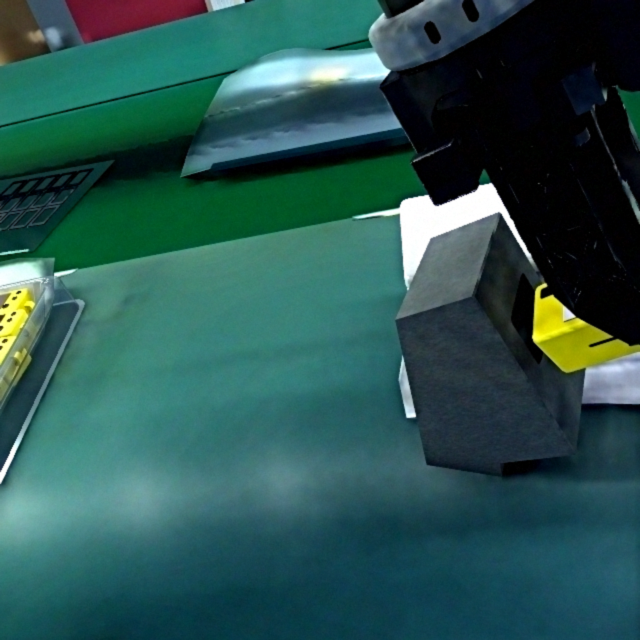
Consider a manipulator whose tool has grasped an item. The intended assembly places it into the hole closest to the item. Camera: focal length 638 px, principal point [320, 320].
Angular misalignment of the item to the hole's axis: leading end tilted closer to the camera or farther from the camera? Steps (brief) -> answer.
If it were straight, the item would be seen about 69° from end-on
It's seen about 66° from end-on
Its tail end leans 69 - 66 = 3° closer to the camera, so its leading end points farther from the camera
So: Farther

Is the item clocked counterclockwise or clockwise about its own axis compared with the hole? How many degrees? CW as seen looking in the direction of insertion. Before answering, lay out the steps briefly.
Across its leading end, its midline runs from [531, 313] to [564, 346]
Matched to the hole, that would run from [532, 310] to [563, 349]
So it's rolled about 9° counterclockwise
So: Counterclockwise, 9°

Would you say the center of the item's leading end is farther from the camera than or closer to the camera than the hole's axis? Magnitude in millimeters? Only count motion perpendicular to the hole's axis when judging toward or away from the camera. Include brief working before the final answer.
Leading end at [548, 330], hole at [531, 318]
Gap along the axis ≈ 8.4 mm
Pushed straight in, it lands at [525, 336]
Its miss has a component of 10.3 px closer to the camera
Scale that way ≈ 1.1 px/mm
Offset = 10.3 / 1.1 = 9.4 mm
So: Closer, 9.4 mm

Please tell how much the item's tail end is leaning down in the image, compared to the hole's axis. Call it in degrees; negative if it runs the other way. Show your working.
Leading end at [548, 330]
10 mm back along its center line: [575, 320]
If it were straight, that would be at [577, 323]
The difference has a component of 2.9 px up in the image
At about 3.02 px/mm, that's 2.9 / 3.02 = 1.0 mm
Its tail end leans asin(1.0 / 10) = 6° that way, so its leading end points down in the image
So: -6

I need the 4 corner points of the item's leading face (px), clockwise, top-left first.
[533, 286], [564, 319], [563, 375], [530, 342]

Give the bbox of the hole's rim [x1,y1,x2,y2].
[509, 270, 549, 367]

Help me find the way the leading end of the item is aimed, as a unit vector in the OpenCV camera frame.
[-0.67, 0.33, 0.67]
